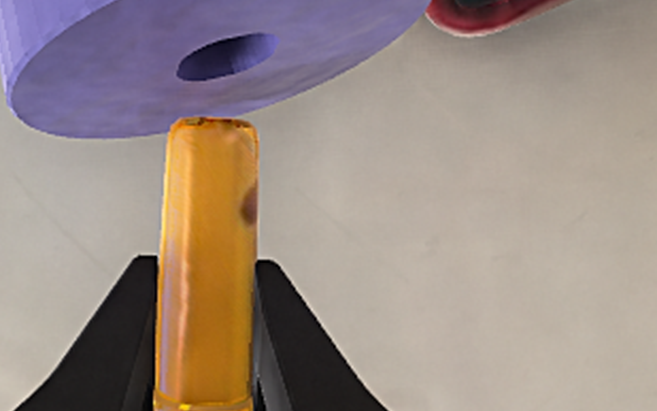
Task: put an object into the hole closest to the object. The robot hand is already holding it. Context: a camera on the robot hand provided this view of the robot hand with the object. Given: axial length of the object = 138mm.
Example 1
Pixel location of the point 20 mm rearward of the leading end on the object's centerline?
[208, 269]
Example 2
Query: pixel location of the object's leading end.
[214, 117]
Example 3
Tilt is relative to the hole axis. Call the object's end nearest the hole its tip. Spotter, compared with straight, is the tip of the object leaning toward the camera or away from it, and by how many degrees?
Toward the camera, 13°
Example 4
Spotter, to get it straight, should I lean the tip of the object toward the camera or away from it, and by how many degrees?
Away from the camera, 13°
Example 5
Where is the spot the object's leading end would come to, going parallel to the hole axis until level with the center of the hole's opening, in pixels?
[206, 94]
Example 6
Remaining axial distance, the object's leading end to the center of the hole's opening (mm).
3.5 mm
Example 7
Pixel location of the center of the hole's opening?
[227, 58]
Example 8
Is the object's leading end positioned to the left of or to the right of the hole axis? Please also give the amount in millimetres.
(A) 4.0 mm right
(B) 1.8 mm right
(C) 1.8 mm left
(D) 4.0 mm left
D
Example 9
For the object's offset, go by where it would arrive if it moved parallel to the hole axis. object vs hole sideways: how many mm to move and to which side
4.0 mm, right
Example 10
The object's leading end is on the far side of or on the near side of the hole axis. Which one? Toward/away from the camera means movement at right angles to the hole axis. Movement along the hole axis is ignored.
Far side
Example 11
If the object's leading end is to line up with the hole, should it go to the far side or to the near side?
Near side
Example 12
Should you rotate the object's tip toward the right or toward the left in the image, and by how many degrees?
Toward the left, 20°
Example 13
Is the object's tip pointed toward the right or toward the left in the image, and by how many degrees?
Toward the right, 20°
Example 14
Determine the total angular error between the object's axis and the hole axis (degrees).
23
